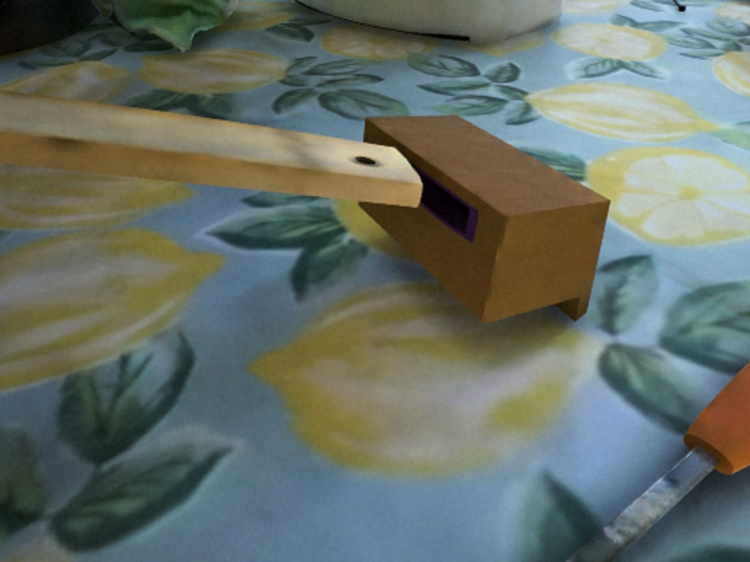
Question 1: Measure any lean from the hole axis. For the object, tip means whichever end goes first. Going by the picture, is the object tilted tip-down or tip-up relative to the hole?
tip-down
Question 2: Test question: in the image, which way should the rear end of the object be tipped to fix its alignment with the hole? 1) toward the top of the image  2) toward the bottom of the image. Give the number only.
2
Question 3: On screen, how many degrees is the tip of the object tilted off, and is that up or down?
12°, down
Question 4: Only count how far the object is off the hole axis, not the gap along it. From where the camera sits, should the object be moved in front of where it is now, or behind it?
in front
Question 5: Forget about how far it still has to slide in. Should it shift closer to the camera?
Yes
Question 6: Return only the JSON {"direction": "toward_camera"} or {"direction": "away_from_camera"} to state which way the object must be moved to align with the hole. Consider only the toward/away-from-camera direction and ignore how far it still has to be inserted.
{"direction": "toward_camera"}
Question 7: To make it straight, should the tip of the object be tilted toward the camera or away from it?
The tip should be tilted 9° away from the camera.
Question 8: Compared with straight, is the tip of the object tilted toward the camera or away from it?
The tip is tilted 9° toward the camera.
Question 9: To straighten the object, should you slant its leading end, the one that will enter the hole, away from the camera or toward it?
away
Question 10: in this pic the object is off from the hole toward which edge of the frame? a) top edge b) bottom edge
a
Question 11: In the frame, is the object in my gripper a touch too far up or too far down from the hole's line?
up
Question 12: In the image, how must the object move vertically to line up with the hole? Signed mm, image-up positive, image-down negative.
-6 mm
